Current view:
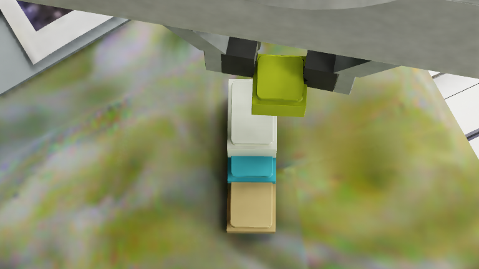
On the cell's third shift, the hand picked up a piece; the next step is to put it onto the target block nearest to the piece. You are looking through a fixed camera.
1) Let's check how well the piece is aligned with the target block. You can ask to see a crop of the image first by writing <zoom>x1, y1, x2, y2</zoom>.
<zoom>190, 40, 370, 220</zoom>
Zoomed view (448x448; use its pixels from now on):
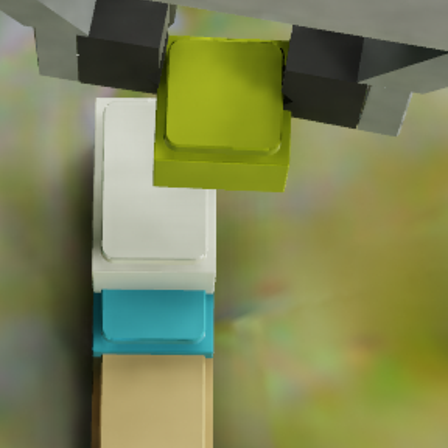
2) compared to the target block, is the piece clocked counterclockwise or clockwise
clockwise
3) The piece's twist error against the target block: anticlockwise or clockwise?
The twist error is clockwise.
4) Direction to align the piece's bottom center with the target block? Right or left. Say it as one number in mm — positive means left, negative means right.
7.9
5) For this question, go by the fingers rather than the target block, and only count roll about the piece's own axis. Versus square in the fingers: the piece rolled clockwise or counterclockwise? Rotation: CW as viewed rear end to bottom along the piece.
counterclockwise
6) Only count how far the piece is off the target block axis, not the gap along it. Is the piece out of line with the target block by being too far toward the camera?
No
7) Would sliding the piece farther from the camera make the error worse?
Yes
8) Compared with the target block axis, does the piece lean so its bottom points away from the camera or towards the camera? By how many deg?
towards, 0.4°
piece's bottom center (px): (220, 128)
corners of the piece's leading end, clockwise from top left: (158, 65), (287, 71), (284, 193), (152, 187)
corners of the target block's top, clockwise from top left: (102, 99), (208, 100), (208, 260), (99, 259)
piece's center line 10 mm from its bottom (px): (224, 98)
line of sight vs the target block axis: 19.2°
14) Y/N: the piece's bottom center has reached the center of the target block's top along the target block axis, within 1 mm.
no
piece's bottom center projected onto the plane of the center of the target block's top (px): (216, 173)
